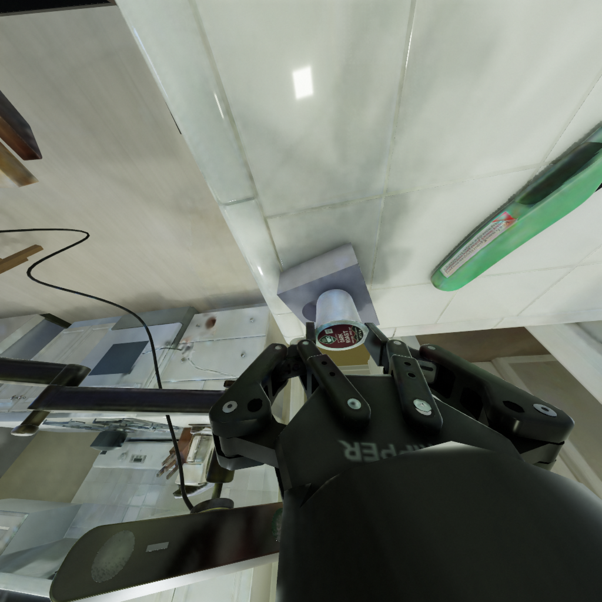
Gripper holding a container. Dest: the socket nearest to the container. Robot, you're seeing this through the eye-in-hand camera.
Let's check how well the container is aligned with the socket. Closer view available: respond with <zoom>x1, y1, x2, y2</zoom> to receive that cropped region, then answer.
<zoom>280, 250, 400, 370</zoom>
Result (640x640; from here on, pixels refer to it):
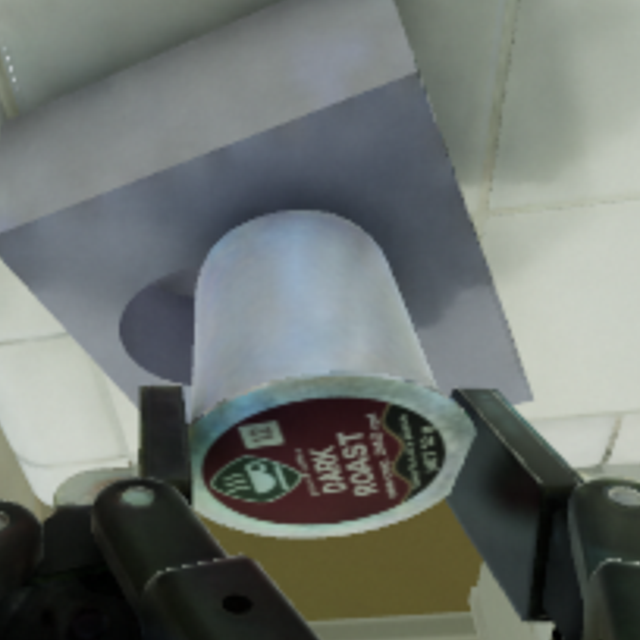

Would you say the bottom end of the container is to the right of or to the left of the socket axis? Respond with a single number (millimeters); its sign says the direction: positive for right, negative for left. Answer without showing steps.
16

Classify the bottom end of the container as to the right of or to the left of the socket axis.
Right

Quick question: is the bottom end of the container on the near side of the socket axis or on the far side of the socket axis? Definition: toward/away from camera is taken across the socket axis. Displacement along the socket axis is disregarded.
Near side

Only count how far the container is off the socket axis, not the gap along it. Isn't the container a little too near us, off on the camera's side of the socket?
Yes
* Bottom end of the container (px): (288, 269)
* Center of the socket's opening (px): (217, 330)
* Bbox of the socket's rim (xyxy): [119, 263, 316, 387]
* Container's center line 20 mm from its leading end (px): (301, 346)
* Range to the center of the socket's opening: 20.6 cm
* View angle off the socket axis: 52 deg
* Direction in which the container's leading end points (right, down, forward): [0.01, -0.73, 0.69]

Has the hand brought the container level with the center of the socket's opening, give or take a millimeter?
Yes
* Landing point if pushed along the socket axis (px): (288, 268)
